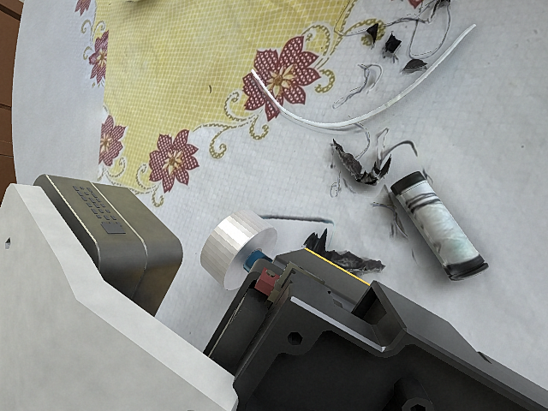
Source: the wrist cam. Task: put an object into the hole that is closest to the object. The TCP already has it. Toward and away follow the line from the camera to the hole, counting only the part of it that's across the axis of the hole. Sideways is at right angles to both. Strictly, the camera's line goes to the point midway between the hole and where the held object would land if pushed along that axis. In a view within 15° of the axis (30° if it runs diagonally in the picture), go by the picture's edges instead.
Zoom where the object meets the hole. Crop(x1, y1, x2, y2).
crop(200, 200, 300, 300)
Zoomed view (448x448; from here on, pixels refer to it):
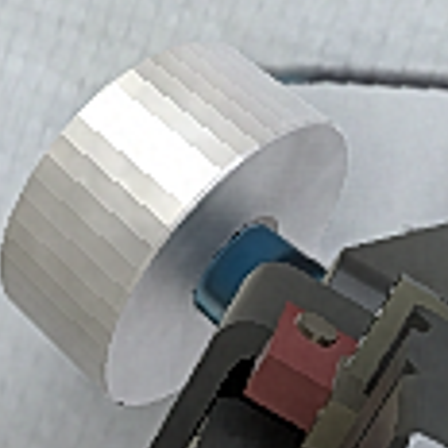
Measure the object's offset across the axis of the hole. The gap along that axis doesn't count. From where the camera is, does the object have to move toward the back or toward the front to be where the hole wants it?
back
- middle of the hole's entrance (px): [236, 265]
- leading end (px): [232, 266]
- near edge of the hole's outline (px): [219, 250]
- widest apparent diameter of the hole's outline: 123 px
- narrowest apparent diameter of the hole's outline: 44 px
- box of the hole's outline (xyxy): [192, 216, 278, 315]
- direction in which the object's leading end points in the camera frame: [-0.74, -0.52, 0.43]
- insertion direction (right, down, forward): [-0.75, -0.52, 0.42]
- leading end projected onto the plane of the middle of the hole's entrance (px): [227, 262]
